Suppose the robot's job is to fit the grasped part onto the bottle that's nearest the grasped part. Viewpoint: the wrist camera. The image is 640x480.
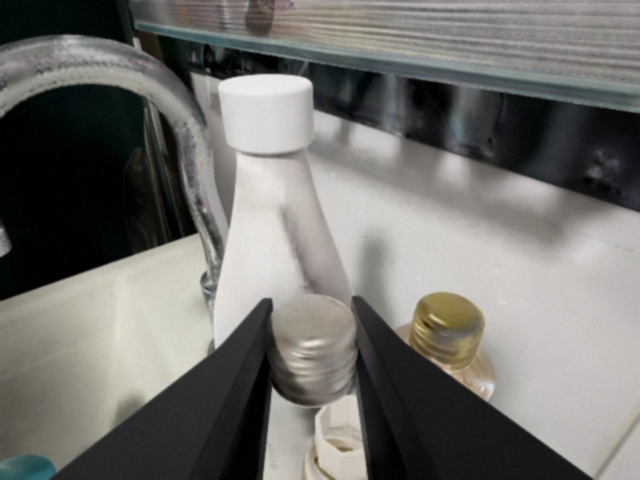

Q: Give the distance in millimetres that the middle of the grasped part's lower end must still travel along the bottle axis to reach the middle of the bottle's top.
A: 19 mm
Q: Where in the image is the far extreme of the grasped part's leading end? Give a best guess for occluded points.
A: [314, 335]
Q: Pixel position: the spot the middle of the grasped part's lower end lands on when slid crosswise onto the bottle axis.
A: [349, 386]
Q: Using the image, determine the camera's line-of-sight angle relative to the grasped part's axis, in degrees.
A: 39
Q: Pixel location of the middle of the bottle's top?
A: [346, 423]
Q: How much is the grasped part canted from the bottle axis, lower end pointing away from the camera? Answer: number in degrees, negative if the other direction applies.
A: -1
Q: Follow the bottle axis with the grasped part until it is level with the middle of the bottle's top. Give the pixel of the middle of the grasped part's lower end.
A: [313, 404]
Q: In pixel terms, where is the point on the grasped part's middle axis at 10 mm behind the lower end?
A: [312, 344]
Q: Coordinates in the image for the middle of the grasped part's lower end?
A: [312, 368]
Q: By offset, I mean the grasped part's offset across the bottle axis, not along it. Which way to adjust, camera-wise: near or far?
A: Near.
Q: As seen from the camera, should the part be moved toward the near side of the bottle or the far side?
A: near
